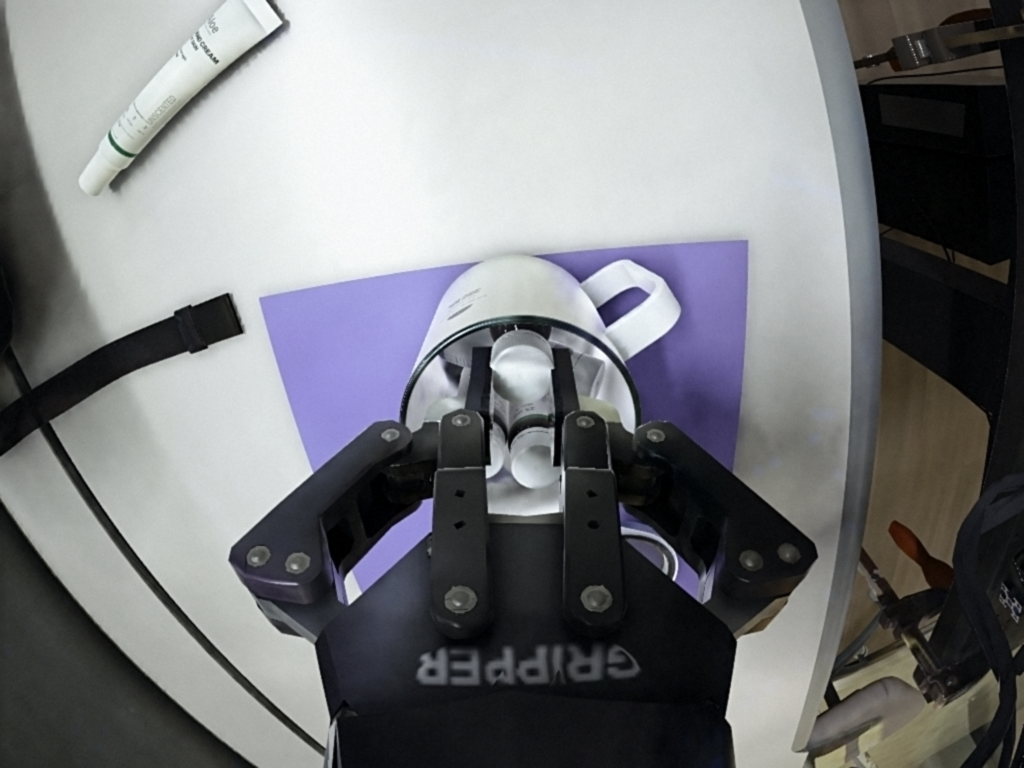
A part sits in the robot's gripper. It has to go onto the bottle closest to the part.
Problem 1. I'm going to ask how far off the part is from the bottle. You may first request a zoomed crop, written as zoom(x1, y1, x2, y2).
zoom(450, 270, 580, 400)
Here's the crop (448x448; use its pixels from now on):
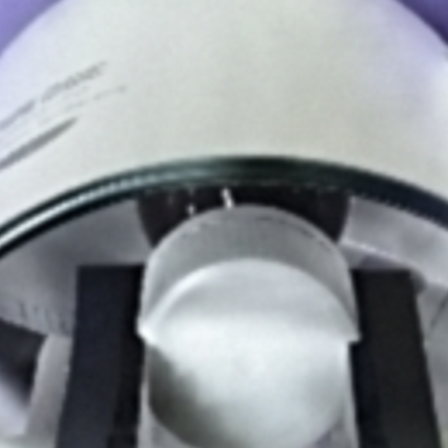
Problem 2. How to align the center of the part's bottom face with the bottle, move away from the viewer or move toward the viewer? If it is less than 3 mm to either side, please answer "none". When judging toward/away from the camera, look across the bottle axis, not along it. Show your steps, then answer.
Leading end at x=246, y=306, bottle at x=246, y=225
Gap along the axis ≈ 10.8 mm
Pushed straight on, it lands at x=243, y=266
Its miss has a component of 40.8 px away from the viewer
Scale that way ≈ 8.98 px/mm
Offset = 40.8 / 8.98 = 4.5 mm
=> toward
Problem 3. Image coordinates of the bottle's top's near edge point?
x=241, y=150
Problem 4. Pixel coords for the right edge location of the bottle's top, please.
x=324, y=219
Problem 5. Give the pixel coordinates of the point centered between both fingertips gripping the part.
x=245, y=349
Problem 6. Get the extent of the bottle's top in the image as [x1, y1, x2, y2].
[168, 151, 324, 296]
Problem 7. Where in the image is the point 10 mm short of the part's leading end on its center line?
x=247, y=348
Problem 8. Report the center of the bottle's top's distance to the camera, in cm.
18.6 cm
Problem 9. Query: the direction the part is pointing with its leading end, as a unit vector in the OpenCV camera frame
[0.00, -0.44, 0.90]
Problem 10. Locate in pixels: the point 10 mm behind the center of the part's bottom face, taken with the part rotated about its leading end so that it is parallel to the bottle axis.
x=249, y=347
